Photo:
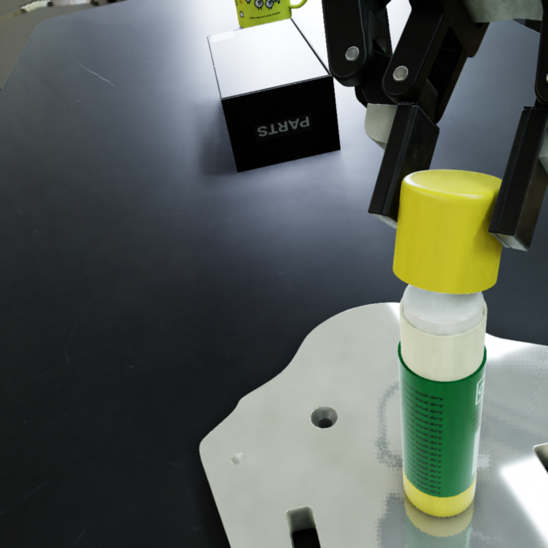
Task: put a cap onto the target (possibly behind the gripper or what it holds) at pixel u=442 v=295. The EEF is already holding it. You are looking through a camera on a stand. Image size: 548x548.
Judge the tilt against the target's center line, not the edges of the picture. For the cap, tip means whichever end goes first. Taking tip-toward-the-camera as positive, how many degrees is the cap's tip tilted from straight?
17 degrees

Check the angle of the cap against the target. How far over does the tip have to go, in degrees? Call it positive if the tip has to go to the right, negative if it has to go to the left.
+6°

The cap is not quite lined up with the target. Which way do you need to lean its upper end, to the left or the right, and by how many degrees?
To the left, 6°

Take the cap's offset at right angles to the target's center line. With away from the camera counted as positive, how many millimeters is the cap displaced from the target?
2 mm

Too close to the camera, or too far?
Too far.

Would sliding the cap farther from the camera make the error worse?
Yes
